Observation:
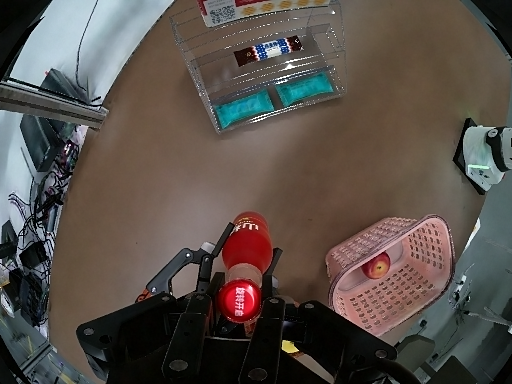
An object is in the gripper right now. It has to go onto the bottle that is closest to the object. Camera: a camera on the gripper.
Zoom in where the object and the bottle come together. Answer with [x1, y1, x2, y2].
[190, 250, 290, 350]
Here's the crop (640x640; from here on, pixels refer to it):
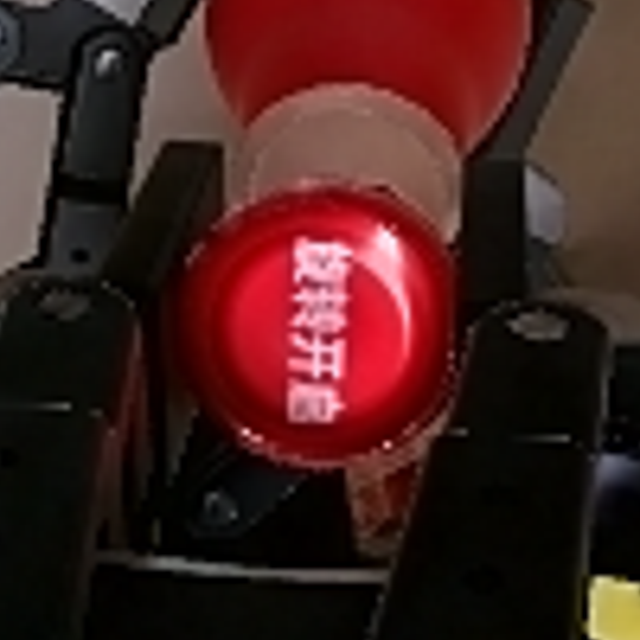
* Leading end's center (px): (332, 308)
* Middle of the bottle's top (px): (339, 266)
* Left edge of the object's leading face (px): (200, 287)
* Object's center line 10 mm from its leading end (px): (324, 320)
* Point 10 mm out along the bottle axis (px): (332, 314)
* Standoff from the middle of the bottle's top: 9 mm
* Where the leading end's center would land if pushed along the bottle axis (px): (338, 265)
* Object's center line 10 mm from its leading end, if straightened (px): (324, 361)
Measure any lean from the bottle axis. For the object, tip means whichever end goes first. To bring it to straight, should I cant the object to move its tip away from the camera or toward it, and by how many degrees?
Tip toward the camera, 26°
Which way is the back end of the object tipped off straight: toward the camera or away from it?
The back end is tipped toward the camera.
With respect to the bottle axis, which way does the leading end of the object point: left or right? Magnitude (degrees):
3 deg right
